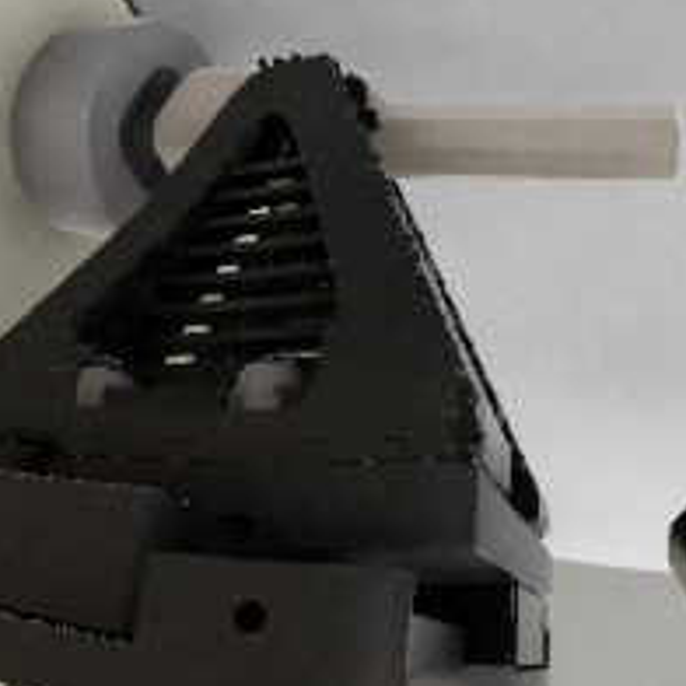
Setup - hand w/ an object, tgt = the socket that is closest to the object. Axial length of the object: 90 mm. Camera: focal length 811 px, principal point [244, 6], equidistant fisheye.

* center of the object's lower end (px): [188, 133]
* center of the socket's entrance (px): [164, 134]
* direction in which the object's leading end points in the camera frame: [-0.84, 0.05, 0.55]
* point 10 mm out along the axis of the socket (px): [205, 136]
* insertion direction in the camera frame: [-0.84, 0.04, 0.54]
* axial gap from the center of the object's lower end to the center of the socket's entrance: 3.9 mm
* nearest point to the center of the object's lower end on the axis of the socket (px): [179, 135]
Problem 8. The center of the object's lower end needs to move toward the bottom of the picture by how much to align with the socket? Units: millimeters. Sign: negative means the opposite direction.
0.4
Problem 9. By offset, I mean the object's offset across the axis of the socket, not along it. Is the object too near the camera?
No
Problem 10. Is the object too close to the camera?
No.
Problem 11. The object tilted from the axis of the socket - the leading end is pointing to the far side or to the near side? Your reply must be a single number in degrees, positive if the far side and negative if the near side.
1
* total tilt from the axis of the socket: 1 deg
